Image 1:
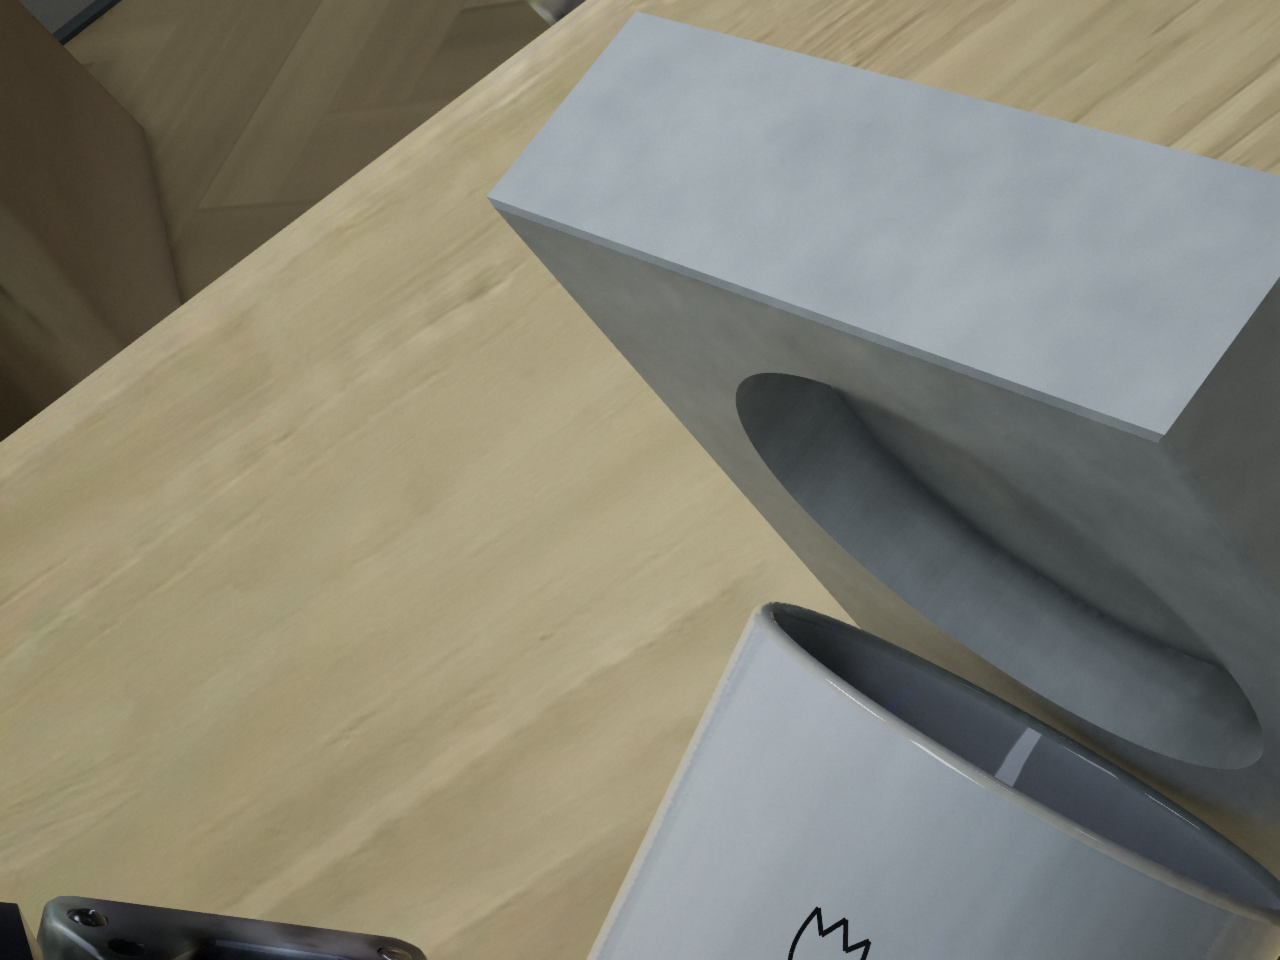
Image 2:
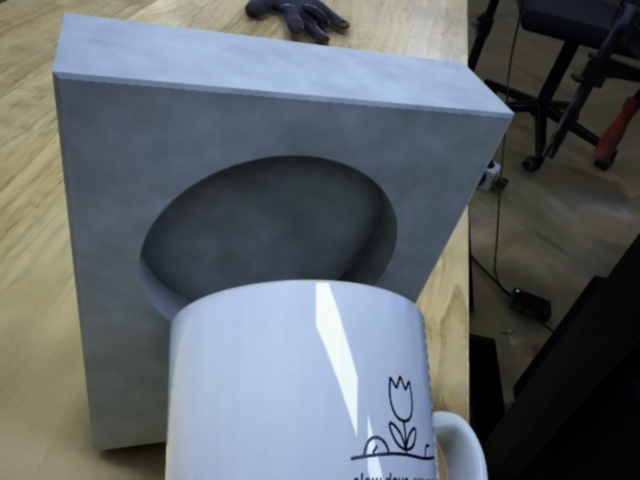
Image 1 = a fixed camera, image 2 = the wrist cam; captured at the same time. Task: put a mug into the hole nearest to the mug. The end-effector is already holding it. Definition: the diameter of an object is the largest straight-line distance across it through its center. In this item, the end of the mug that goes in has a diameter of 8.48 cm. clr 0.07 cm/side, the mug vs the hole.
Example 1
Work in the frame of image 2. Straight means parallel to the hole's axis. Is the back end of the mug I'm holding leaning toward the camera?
No.

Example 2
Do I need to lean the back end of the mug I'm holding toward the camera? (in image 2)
Yes.

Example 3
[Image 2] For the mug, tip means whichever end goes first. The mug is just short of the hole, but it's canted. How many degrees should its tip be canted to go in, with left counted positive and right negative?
+14°

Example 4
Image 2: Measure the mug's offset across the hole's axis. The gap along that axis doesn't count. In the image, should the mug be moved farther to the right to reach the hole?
No

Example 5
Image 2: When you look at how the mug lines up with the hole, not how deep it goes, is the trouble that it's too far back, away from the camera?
Yes

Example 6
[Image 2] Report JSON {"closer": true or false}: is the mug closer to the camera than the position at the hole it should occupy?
{"closer": false}
